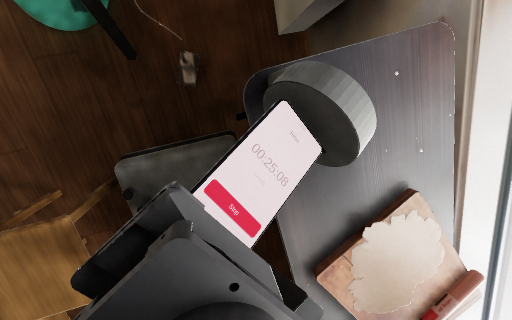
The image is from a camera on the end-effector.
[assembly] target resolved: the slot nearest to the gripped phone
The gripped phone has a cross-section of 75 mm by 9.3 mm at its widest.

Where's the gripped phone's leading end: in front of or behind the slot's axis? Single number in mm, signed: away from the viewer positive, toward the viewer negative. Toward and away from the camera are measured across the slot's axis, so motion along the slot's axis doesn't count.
-21

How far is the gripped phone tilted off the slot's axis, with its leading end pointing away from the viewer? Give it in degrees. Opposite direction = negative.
5

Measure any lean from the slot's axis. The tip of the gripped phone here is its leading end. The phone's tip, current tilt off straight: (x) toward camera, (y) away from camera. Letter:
y

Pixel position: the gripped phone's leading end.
[302, 124]

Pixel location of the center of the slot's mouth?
[305, 129]

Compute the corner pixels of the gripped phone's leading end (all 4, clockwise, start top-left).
[281, 100], [286, 98], [323, 146], [317, 147]

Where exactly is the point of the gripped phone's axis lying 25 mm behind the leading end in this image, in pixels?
[289, 139]

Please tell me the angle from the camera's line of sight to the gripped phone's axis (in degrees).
53

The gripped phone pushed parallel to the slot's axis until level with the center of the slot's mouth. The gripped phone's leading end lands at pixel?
[308, 118]
